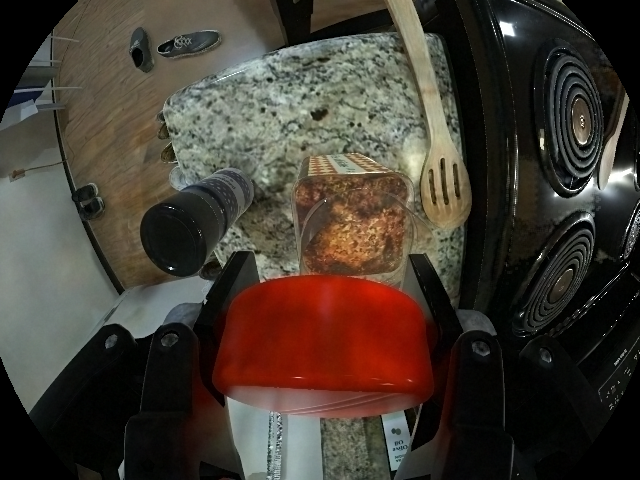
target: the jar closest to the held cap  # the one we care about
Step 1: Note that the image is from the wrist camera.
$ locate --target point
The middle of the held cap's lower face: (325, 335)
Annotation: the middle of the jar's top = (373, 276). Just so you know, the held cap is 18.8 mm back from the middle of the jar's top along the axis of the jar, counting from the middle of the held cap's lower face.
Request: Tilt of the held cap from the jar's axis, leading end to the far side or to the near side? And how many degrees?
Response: 13° to the near side
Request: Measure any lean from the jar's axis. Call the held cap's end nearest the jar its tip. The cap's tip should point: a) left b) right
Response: a
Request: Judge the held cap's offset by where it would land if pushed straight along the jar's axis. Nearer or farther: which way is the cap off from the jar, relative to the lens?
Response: Farther
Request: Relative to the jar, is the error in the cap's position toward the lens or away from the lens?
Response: Away from the lens
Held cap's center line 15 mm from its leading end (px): (322, 383)
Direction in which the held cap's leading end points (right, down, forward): [0.06, -0.66, 0.75]
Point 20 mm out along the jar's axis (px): (388, 316)
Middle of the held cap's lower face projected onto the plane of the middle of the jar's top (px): (322, 295)
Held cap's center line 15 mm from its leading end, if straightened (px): (328, 378)
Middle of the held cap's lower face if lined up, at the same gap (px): (387, 313)
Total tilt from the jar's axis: 16°
